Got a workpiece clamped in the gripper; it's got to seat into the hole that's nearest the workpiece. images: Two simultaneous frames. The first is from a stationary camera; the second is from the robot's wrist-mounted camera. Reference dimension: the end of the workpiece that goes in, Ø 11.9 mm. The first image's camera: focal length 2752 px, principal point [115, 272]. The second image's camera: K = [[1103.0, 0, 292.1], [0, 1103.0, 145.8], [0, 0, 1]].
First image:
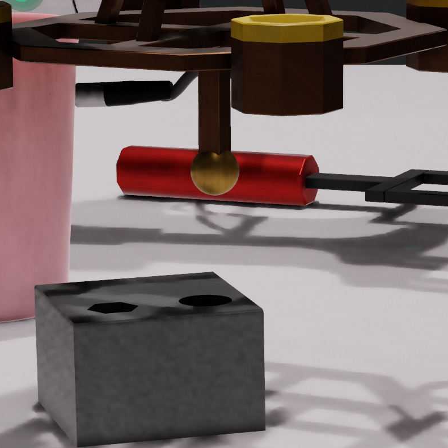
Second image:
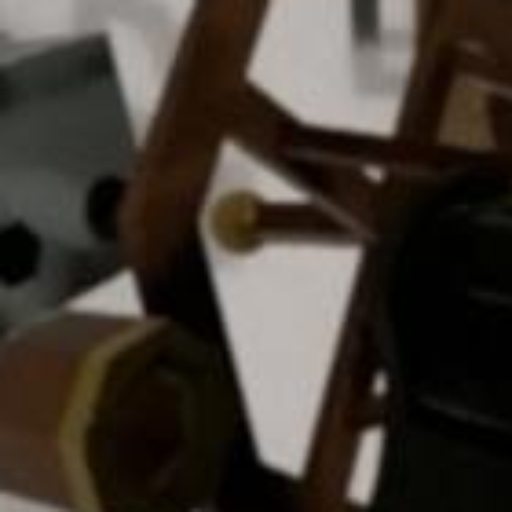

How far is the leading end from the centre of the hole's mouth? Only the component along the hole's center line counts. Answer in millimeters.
26.9 mm

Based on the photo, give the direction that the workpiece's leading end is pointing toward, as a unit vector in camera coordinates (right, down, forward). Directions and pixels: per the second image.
[-0.76, 0.03, 0.65]

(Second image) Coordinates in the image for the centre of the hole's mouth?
[110, 208]

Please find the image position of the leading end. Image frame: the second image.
[218, 221]

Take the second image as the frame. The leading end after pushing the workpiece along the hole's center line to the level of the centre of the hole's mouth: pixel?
[122, 216]

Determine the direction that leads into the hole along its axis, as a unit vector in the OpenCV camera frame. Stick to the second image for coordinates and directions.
[-0.75, 0.01, 0.66]

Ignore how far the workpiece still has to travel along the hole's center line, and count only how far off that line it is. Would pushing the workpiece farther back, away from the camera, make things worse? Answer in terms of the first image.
No

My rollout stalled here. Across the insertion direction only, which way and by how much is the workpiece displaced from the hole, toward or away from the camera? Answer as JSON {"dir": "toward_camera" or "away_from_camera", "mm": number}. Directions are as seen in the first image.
{"dir": "toward_camera", "mm": 2.0}

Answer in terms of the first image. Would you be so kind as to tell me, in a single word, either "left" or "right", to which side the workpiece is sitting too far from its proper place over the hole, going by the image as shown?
right

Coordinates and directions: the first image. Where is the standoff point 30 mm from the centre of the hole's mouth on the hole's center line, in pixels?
[202, 181]

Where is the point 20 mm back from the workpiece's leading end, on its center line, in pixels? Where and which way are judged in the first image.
[214, 114]

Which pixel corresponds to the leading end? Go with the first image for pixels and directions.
[215, 195]

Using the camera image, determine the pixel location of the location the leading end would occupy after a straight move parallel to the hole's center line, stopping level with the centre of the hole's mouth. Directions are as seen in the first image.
[217, 301]

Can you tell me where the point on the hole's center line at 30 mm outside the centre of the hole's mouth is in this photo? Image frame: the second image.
[218, 213]

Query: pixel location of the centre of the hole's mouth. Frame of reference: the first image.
[205, 300]

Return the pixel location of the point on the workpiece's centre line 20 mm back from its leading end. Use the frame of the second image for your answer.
[301, 223]

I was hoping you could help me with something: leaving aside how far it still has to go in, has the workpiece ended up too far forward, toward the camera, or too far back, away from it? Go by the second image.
back
